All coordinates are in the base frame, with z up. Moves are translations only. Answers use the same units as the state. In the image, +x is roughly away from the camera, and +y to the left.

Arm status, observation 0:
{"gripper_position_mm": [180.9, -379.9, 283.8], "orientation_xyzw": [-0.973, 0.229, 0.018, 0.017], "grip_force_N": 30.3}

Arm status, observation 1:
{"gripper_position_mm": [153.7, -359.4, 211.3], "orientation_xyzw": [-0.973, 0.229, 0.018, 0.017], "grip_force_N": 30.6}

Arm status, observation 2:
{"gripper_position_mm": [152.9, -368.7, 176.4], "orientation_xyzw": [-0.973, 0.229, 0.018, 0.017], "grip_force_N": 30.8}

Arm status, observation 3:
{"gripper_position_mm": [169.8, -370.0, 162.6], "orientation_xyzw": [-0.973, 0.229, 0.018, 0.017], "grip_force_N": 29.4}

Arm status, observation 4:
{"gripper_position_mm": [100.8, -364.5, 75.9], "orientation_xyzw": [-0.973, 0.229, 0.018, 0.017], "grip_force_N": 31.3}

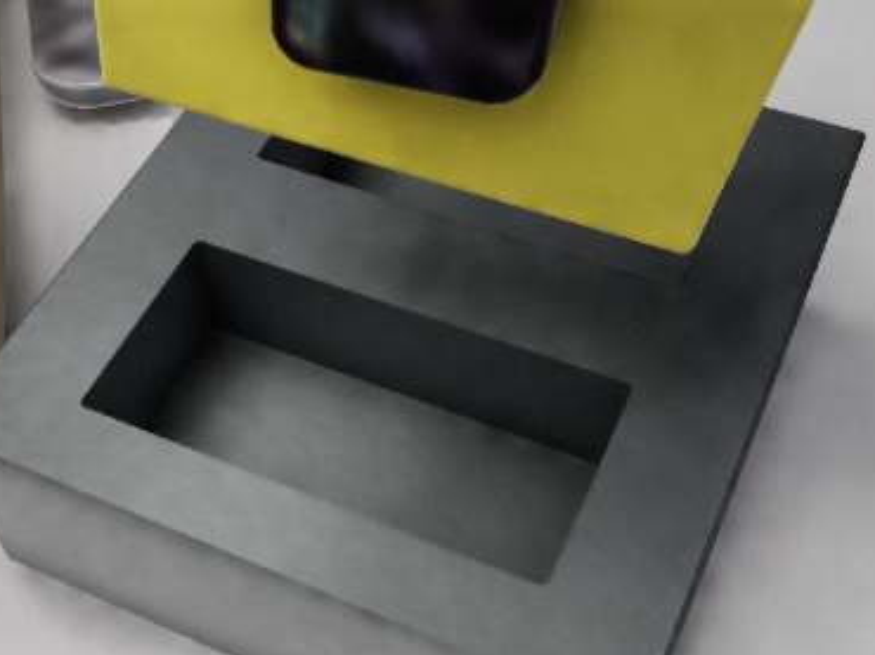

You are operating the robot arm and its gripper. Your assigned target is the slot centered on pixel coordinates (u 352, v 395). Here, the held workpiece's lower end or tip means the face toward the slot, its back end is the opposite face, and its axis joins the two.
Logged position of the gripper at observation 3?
[169.8, -370.0, 162.6]

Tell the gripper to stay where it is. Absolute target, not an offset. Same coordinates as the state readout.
[100.8, -364.5, 75.9]

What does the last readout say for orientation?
[-0.973, 0.229, 0.018, 0.017]
